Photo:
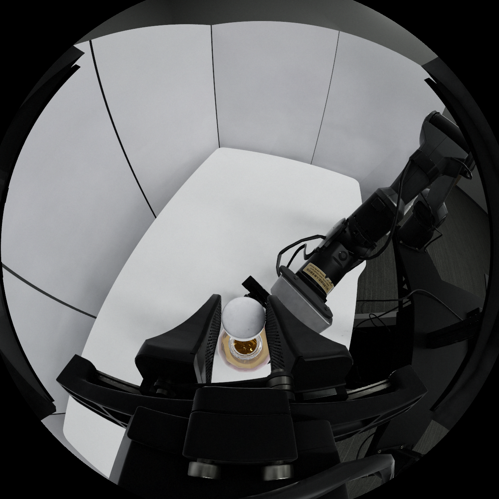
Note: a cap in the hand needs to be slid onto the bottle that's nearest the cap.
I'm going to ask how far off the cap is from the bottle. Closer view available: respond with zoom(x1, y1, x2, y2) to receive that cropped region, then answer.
zoom(200, 280, 300, 380)
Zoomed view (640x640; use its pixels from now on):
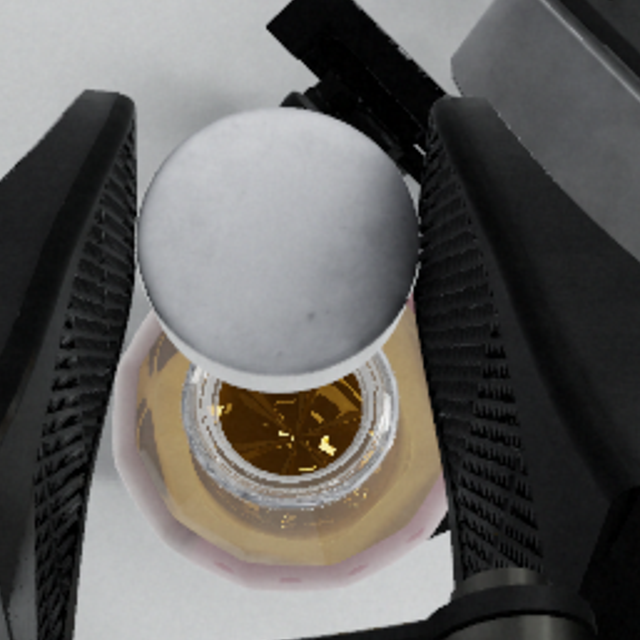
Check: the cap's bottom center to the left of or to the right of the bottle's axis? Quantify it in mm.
0.8 mm left
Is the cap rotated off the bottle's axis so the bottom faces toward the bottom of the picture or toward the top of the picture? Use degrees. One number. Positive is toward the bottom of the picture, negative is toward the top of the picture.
5
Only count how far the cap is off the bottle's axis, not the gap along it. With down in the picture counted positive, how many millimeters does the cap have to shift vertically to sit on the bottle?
14.8 mm
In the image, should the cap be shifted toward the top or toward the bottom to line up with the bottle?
Toward the bottom
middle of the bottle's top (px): (287, 401)
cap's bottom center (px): (278, 264)
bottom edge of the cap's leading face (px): (277, 393)
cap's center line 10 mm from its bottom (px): (277, 240)
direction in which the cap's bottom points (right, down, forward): [-0.02, 0.60, 0.80]
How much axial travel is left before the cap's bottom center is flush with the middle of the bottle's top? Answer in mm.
Unclear from nearly end-on: roughly 19 to 35 mm. A side view would help.
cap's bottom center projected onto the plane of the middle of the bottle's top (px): (281, 290)
